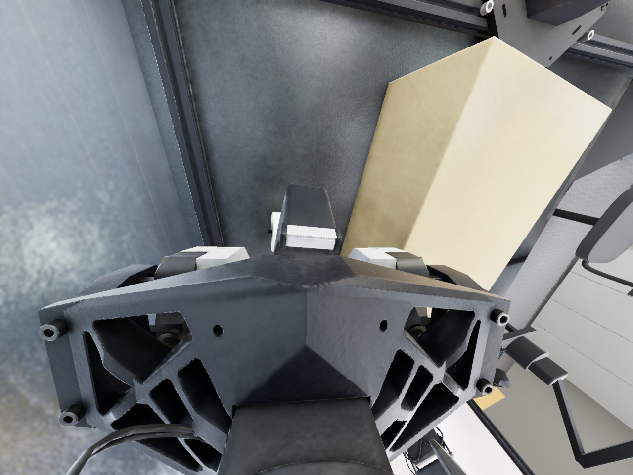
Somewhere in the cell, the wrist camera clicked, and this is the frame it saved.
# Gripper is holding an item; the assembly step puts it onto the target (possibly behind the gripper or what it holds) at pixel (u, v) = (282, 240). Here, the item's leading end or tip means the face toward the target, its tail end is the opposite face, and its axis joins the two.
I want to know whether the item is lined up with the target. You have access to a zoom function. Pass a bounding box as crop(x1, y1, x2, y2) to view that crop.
crop(130, 160, 380, 410)
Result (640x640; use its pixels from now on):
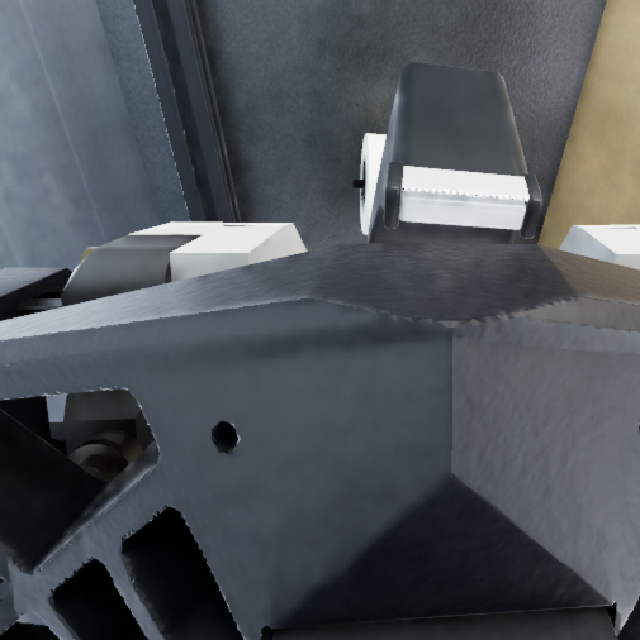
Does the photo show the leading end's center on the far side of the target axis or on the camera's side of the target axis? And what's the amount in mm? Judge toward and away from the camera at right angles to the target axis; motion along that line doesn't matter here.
3 mm to the far side
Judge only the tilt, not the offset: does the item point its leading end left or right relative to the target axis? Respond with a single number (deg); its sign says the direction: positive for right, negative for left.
12.4
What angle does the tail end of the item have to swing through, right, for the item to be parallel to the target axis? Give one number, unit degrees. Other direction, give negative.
12.4
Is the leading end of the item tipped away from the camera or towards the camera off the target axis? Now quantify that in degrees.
8.2° towards
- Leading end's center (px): (430, 248)
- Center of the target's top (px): (389, 207)
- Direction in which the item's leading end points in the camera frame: [-0.08, -0.60, 0.80]
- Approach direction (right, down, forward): [-0.26, -0.43, 0.86]
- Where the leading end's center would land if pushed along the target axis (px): (415, 205)
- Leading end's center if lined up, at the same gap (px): (400, 250)
